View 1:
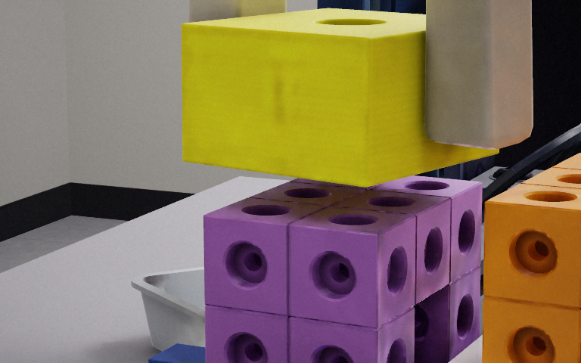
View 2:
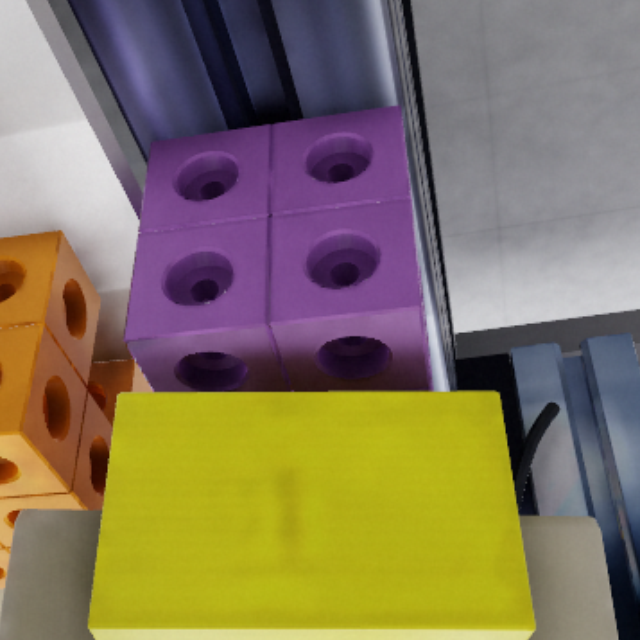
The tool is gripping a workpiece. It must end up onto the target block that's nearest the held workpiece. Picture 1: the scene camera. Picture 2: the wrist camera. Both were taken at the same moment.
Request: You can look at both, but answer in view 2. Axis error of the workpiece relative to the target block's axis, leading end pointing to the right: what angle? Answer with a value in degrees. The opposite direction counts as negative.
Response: 0

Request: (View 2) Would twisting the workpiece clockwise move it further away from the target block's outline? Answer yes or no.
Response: Yes

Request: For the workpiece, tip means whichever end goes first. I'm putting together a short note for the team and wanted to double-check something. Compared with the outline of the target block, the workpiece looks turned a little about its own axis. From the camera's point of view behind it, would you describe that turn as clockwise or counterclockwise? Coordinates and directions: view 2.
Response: Clockwise

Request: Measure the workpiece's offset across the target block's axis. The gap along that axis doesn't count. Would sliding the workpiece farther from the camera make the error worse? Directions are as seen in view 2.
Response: No

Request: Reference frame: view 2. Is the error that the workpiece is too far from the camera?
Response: No

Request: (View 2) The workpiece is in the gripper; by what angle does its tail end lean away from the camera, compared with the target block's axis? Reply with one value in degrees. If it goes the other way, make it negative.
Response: 1

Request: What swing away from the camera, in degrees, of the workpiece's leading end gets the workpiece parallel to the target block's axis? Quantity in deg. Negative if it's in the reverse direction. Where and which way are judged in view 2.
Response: 1

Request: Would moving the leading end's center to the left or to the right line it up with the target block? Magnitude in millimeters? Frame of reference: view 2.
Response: Right, 0.1 mm
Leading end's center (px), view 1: [343, 157]
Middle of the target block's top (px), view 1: [349, 197]
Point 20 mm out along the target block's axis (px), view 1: [349, 108]
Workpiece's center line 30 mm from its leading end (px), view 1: [344, 21]
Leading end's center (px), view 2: [305, 479]
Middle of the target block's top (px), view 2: [305, 433]
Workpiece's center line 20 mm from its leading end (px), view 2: [306, 612]
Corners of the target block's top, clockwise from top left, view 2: [119, 340], [423, 306], [447, 503], [225, 520]
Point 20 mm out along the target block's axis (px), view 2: [306, 553]
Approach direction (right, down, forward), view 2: [0.01, -0.81, 0.59]
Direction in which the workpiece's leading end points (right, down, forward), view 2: [0.01, -0.82, 0.58]
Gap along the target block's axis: 9.3 mm
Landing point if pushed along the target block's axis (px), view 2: [304, 426]
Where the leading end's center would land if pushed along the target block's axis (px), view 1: [343, 198]

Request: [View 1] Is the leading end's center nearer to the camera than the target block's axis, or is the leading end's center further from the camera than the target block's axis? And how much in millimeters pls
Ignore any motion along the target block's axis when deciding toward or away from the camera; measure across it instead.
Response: Nearer, 2.0 mm

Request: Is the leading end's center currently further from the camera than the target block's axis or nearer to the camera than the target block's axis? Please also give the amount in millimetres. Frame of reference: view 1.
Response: Nearer, 2.0 mm
